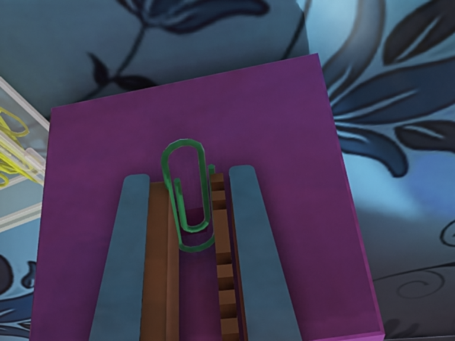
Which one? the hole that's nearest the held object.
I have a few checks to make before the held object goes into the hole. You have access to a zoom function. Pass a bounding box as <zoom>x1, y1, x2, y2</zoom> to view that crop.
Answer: <zoom>80, 130, 290, 340</zoom>
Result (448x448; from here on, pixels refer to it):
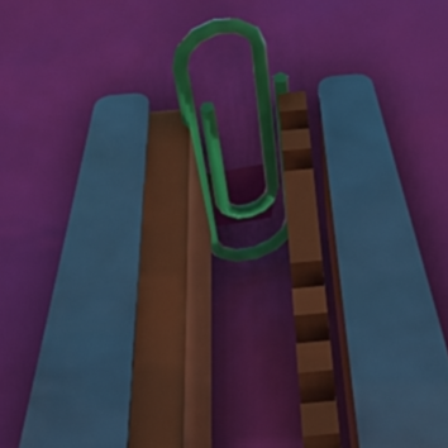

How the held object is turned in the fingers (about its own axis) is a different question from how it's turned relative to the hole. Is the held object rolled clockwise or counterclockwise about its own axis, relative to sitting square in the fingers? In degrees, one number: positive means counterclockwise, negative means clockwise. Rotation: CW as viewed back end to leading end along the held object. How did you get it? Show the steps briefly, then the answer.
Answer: Across its leading end, its midline runs from [222, 266] to [288, 246]
Square in the fingers, that would run from [221, 259] to [289, 253]
So it's rolled about 14° counterclockwise
Answer: 14

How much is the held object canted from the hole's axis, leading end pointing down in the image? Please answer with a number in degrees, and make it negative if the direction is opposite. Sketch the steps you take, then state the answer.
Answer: Leading end at [255, 256]
20 mm back along its center line: [236, 108]
If it were straight, that would be at [186, 163]
The difference has a component of 55.5 px up in the image
At about 12.47 px/mm, that's 55.5 / 12.47 = 4.5 mm
Its back end leans asin(4.5 / 20) = 13° that way, so its leading end points down in the image
Answer: 13

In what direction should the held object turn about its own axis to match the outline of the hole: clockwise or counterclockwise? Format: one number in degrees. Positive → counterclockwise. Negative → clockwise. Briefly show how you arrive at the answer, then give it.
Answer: Across its leading end, its midline runs from [222, 266] to [288, 246]
Matched to the hole, that would run from [221, 258] to [289, 253]
So it's rolled about 15° counterclockwise
Answer: -15

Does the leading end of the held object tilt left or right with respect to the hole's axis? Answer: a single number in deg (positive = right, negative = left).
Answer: -9

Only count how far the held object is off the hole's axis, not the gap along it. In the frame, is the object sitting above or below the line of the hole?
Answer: Below

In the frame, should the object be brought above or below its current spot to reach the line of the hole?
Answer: Above
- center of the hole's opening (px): [209, 199]
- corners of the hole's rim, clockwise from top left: [144, 184], [273, 162], [277, 216], [145, 238]
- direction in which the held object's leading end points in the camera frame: [0.03, 0.66, 0.75]
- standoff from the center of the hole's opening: 1.1 mm
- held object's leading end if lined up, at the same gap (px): [206, 195]
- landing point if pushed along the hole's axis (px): [258, 260]
